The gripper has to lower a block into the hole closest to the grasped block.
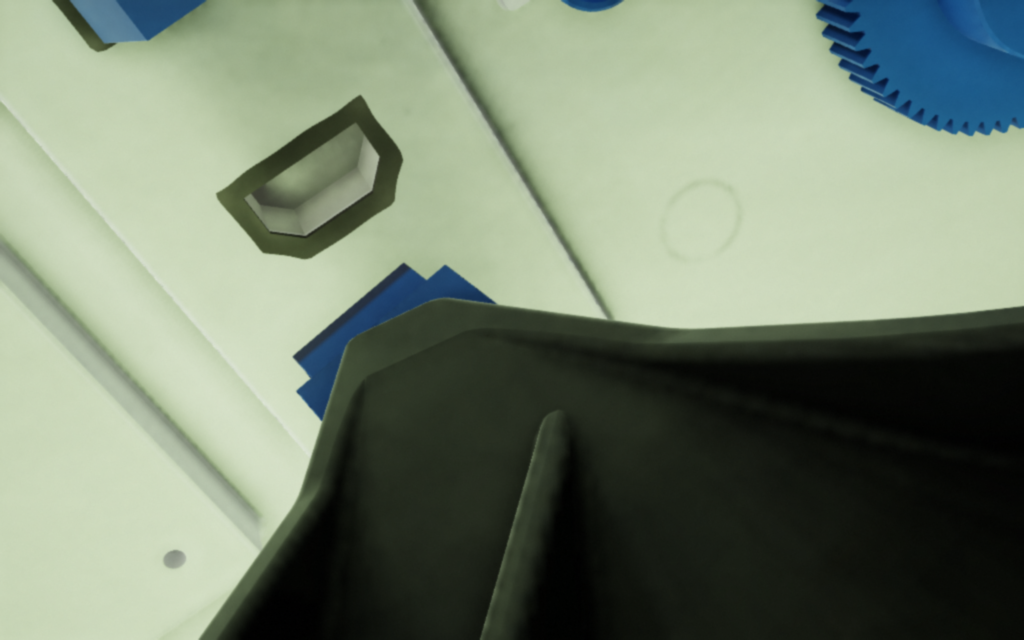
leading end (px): (367, 332)
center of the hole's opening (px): (319, 188)
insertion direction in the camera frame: [-0.30, -0.42, 0.85]
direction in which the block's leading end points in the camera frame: [-0.46, -0.34, 0.82]
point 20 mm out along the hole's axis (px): (347, 242)
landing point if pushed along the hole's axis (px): (321, 233)
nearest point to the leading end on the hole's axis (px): (366, 280)
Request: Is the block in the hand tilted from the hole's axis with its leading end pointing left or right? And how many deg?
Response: left, 11°
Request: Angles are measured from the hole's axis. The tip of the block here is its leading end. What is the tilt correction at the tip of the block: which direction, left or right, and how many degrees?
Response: Right, 11°
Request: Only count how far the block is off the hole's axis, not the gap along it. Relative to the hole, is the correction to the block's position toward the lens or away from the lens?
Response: Toward the lens
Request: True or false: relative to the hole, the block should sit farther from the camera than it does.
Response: False
